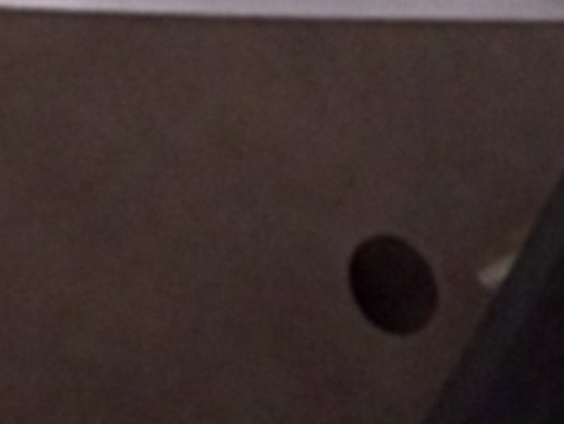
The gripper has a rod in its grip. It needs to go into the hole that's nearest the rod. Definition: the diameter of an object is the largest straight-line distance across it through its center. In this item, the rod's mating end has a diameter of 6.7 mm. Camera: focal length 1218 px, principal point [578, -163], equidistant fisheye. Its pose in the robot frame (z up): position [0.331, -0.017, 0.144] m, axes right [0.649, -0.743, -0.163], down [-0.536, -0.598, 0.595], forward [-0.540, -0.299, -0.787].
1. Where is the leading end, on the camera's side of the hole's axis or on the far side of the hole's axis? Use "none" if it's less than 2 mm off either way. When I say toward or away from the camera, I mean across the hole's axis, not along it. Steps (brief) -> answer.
Leading end at [494, 267], hole at [394, 284]
Gap along the axis ≈ 11.7 mm
Pushed straight in, it lands at [427, 300]
Its miss has a component of 21.9 px away from the camera
Scale that way ≈ 7.44 px/mm
Offset = 21.9 / 7.44 = 2.9 mm
Final answer: Far side

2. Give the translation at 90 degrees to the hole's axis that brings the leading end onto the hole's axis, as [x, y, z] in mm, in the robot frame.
[0.0, 4.2, 0.4]

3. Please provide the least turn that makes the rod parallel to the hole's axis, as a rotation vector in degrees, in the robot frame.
[0, 4, -3]
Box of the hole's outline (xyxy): [347, 233, 438, 336]
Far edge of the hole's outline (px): [431, 266]
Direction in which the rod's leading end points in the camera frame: [-0.59, 0.53, 0.61]
